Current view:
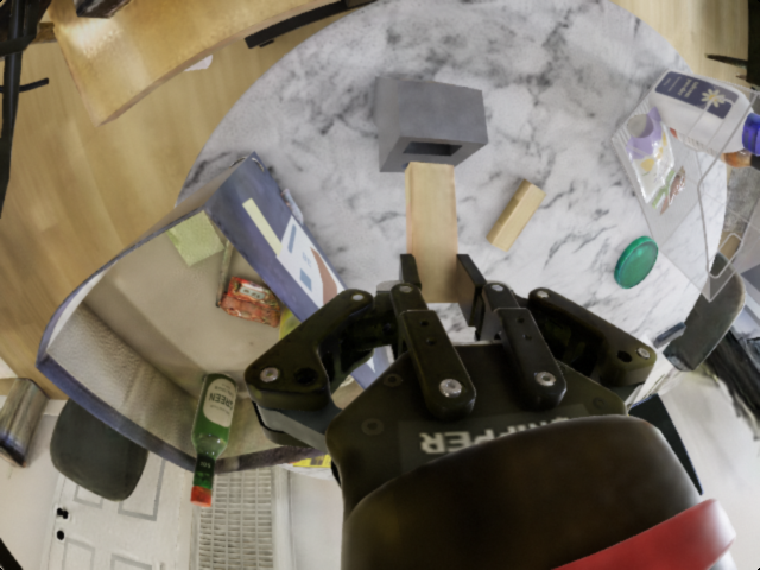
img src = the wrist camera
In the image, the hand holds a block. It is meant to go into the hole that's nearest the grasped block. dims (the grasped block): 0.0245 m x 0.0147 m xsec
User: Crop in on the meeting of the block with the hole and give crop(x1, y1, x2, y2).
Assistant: crop(300, 80, 560, 340)
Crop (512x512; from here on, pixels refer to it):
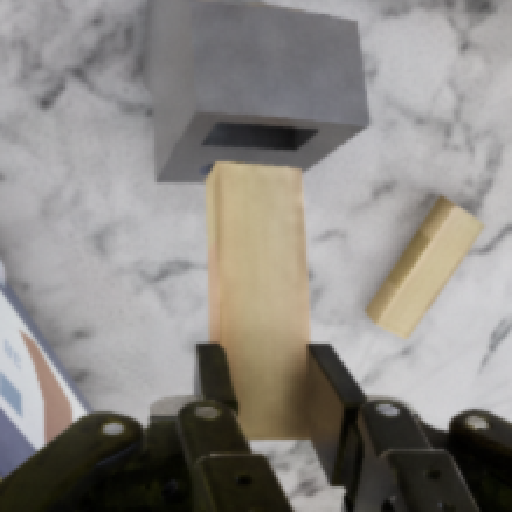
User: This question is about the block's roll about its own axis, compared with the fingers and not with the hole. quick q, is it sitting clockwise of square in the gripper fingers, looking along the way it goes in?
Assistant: yes
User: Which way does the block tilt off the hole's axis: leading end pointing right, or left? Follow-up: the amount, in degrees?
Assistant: 0°
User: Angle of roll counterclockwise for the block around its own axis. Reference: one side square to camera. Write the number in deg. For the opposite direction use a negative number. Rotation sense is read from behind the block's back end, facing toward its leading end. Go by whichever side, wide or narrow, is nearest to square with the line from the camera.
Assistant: -17
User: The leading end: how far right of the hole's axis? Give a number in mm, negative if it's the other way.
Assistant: -2
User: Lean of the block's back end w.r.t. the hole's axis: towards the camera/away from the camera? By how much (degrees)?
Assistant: Towards, 6°
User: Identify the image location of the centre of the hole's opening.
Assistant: (259, 137)
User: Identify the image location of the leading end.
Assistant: (252, 173)
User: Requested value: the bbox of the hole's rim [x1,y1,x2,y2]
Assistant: [200, 122, 320, 150]
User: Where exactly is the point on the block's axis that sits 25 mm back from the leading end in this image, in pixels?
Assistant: (256, 258)
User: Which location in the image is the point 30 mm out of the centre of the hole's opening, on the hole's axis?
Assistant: (265, 238)
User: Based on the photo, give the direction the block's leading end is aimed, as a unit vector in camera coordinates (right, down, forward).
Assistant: [-0.01, -1.00, 0.02]
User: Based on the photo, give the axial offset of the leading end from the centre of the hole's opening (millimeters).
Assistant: 11 mm
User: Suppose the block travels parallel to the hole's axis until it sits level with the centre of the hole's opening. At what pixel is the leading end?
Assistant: (250, 137)
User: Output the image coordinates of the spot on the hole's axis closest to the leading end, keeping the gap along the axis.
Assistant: (261, 173)
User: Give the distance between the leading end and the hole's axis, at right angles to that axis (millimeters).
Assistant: 2 mm
